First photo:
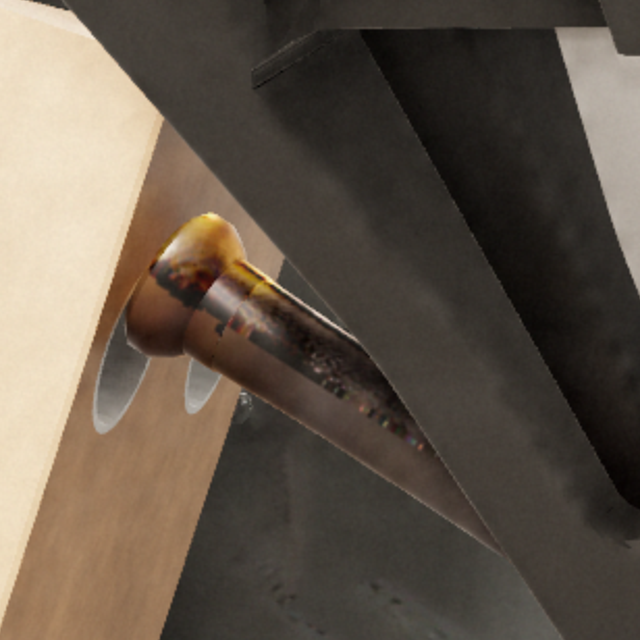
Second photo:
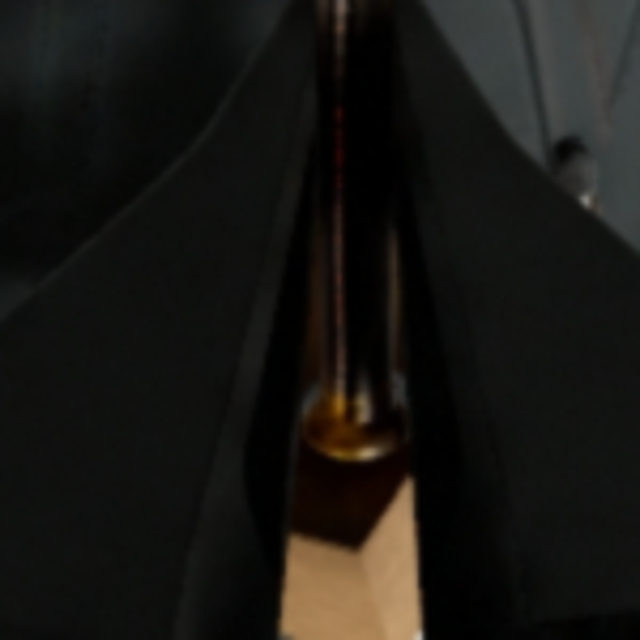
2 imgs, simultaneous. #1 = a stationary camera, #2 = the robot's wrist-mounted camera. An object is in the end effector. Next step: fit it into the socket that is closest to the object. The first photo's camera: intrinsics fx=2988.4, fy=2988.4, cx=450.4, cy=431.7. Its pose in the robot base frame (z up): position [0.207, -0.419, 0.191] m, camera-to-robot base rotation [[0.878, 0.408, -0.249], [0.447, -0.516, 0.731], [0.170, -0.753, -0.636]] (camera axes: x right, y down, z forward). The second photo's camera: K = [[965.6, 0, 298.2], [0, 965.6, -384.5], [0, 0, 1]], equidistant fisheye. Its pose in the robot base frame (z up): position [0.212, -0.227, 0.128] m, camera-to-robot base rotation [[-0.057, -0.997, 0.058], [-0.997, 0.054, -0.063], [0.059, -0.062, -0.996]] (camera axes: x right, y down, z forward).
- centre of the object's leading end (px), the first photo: (160, 272)
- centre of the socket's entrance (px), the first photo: (131, 347)
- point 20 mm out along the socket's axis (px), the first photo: (340, 422)
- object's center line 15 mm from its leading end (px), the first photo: (301, 363)
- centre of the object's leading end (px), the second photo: (357, 436)
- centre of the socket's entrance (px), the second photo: (357, 401)
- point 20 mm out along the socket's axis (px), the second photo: (329, 298)
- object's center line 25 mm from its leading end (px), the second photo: (357, 280)
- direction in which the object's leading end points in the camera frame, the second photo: [0.02, 0.98, -0.20]
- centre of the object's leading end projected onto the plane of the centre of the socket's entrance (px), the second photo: (359, 443)
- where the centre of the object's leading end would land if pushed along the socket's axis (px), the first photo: (144, 266)

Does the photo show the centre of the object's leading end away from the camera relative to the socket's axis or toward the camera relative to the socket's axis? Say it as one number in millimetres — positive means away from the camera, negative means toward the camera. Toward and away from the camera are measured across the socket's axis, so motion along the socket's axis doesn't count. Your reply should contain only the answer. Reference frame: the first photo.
-5.0

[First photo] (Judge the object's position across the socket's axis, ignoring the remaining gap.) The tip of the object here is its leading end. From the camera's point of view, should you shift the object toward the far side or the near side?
The far side

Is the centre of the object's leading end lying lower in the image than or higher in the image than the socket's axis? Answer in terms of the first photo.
higher

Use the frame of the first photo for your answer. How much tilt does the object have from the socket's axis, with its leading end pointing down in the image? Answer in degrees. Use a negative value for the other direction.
-13.0

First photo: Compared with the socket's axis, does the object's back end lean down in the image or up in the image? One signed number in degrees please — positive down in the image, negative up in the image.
+13.0

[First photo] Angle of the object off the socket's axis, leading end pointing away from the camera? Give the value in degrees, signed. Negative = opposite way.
+3.1

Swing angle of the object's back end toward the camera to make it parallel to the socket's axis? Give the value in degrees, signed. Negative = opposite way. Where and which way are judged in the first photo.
-3.1

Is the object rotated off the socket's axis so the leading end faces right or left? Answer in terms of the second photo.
left
